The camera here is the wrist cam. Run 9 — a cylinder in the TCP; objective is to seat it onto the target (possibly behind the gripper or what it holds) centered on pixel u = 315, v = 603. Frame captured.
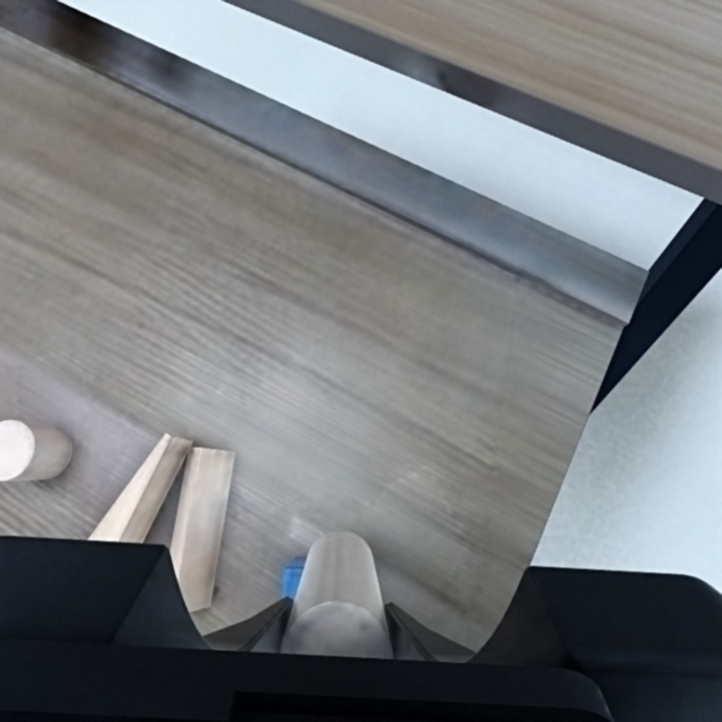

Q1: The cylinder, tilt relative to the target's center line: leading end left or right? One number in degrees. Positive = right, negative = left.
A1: -4
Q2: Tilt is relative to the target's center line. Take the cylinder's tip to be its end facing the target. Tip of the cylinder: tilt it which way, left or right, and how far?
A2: 4° to the right
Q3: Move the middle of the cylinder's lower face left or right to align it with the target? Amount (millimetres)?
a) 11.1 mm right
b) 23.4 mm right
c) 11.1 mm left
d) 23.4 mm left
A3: c
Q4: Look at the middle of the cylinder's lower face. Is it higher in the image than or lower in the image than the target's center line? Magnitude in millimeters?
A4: higher, 16.5 mm
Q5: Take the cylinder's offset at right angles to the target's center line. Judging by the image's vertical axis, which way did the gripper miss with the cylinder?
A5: Up
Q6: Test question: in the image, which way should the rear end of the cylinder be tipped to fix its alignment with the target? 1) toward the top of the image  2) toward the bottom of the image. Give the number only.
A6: 1
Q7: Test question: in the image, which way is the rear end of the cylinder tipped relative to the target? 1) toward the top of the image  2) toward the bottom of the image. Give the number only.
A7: 2
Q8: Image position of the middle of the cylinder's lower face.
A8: (340, 564)
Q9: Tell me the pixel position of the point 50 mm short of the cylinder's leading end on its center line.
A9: (338, 606)
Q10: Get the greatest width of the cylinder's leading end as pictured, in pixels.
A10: 71 px
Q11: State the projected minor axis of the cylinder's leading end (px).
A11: 67 px
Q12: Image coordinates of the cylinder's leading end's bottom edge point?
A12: (339, 600)
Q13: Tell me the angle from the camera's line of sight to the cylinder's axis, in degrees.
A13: 15 degrees
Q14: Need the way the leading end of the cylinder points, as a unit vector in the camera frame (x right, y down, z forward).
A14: [-0.03, 0.14, 0.99]
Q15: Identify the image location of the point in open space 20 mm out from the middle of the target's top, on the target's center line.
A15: (308, 616)
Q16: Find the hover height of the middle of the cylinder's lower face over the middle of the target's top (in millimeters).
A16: 4.7 mm
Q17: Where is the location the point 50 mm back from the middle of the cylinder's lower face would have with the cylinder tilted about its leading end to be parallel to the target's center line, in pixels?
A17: (328, 591)
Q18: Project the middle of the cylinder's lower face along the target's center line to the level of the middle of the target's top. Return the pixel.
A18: (340, 562)
